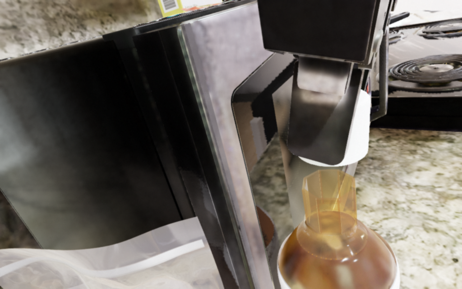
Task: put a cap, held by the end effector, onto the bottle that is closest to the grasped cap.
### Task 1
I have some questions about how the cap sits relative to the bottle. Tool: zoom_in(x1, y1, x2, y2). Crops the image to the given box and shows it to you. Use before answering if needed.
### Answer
zoom_in(280, 120, 400, 240)
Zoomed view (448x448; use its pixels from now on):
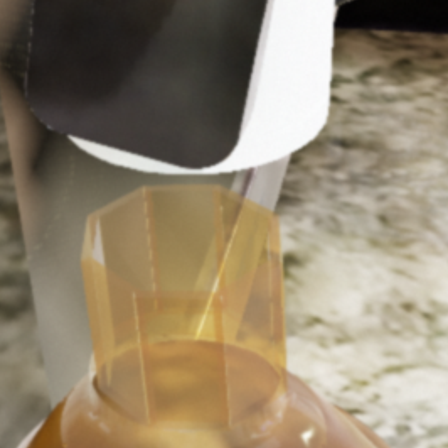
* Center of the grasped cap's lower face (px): [188, 107]
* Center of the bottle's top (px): [178, 237]
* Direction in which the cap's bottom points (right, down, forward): [0.21, 0.87, 0.44]
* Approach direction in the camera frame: [0.22, 0.87, 0.44]
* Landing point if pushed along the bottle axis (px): [198, 231]
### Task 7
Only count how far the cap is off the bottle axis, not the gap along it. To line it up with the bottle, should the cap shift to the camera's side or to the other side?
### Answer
the camera's side
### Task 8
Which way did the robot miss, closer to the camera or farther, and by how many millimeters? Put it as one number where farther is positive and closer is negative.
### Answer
+1.1 mm
